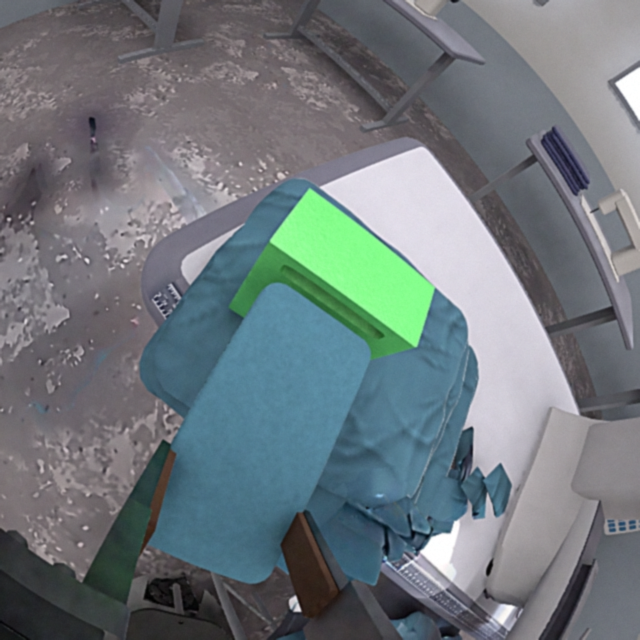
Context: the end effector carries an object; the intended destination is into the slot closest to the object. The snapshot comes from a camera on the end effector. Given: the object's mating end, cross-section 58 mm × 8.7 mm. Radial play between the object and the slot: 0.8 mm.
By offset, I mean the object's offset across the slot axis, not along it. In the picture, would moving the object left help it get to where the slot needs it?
No
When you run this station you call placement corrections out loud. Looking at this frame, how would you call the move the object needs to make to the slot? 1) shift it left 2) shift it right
2
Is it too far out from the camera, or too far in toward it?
Too far in toward the camera, 2.1 mm.
